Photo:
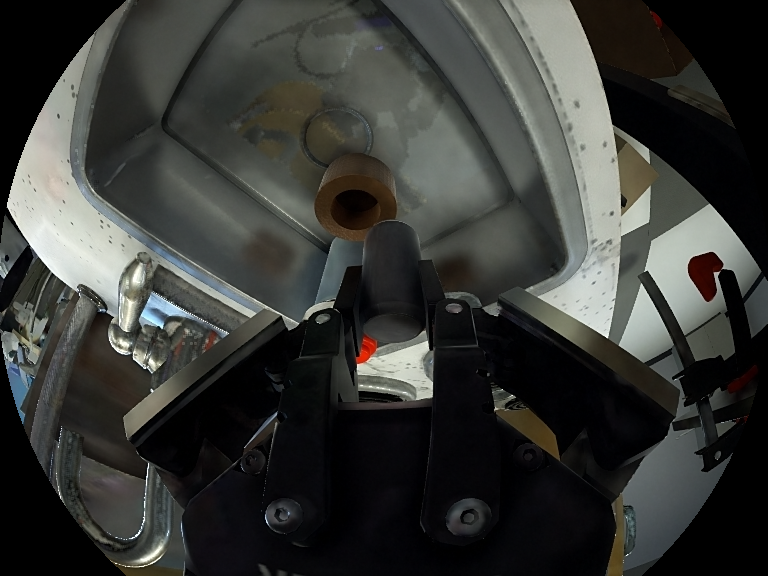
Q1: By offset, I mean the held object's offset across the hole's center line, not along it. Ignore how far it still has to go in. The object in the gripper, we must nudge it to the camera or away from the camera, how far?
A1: To the camera, 1.9 mm.

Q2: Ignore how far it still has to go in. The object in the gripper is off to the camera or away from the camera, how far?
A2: Away from the camera, 1.9 mm.

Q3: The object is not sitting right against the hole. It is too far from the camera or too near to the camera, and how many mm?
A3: Too far from the camera, by 1.9 mm.

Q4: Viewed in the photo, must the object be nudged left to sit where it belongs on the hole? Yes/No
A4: Yes

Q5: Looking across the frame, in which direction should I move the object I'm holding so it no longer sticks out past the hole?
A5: To the left.
